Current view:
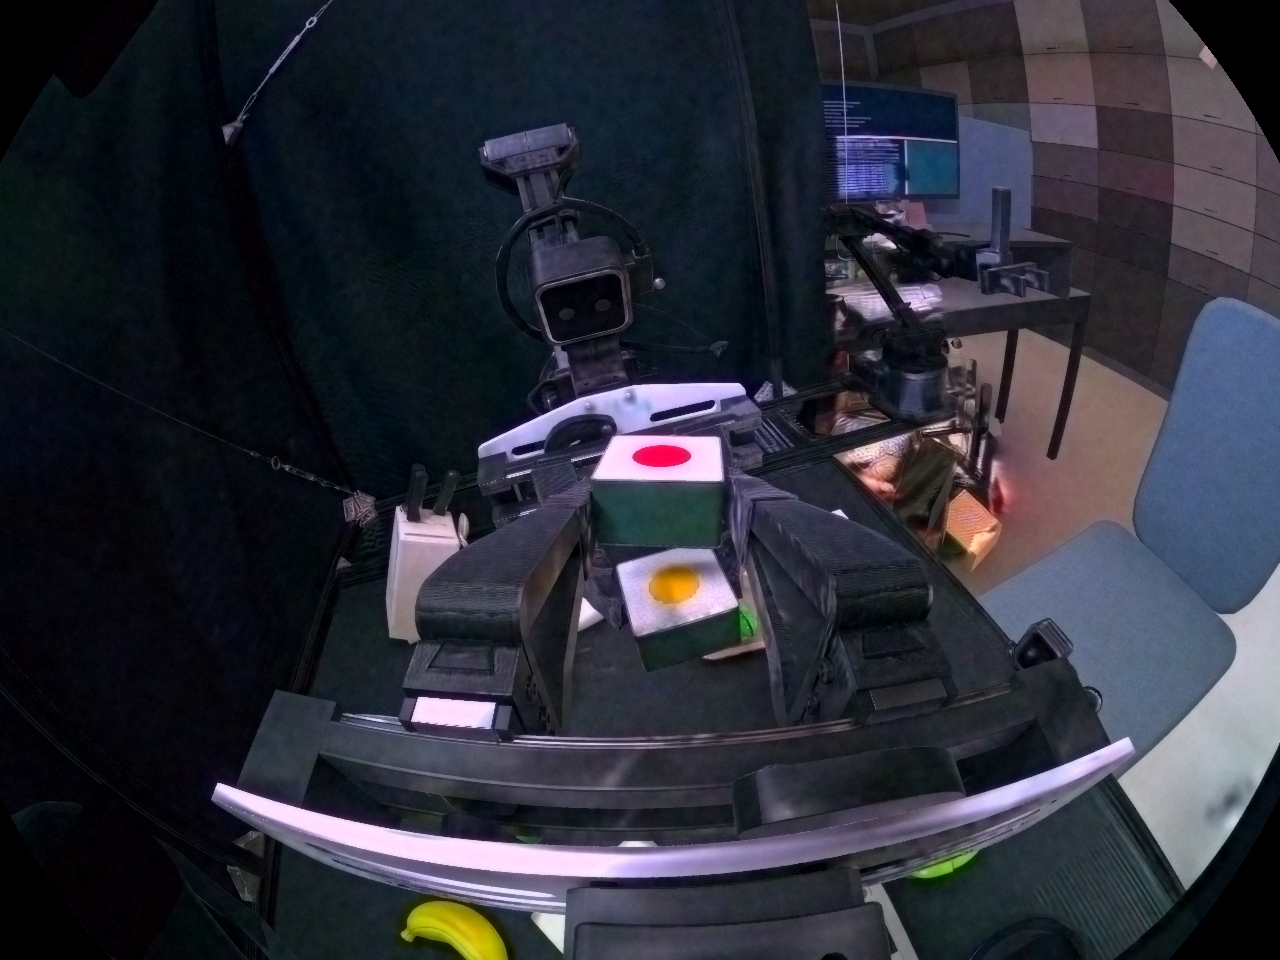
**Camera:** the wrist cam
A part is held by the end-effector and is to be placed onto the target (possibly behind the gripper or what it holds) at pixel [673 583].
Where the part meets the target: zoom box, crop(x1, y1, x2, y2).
crop(550, 440, 810, 700)
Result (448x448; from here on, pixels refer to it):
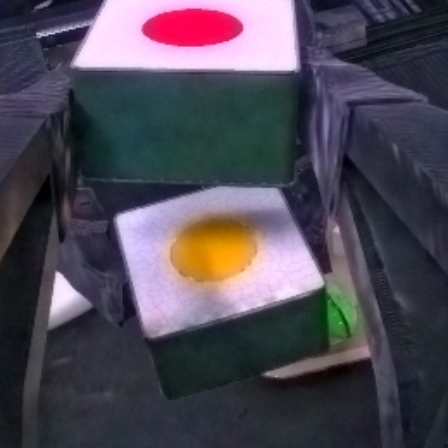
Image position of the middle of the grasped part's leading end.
(194, 134)
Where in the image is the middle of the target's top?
(213, 247)
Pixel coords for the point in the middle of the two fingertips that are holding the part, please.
(189, 71)
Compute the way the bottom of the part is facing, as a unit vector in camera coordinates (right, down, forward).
[0.03, 0.91, 0.41]
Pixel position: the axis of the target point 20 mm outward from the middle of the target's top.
(200, 176)
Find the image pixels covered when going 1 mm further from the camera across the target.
3.5
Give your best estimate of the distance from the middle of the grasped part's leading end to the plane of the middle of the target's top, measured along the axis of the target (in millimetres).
27.7 mm
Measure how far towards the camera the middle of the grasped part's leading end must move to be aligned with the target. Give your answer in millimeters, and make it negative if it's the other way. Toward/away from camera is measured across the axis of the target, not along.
+3.7
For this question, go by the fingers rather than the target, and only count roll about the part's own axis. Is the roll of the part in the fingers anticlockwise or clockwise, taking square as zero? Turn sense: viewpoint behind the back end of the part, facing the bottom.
clockwise
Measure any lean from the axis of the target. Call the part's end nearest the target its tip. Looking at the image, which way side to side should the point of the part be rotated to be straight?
Right
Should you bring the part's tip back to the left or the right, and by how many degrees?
The right, 9°
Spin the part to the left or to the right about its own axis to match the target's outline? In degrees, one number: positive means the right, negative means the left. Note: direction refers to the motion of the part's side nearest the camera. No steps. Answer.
+18
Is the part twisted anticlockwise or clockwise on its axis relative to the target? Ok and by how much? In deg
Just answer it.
clockwise, 18°
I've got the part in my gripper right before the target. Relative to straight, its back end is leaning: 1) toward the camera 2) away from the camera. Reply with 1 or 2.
2
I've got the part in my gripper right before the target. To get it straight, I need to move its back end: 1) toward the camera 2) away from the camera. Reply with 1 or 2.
1
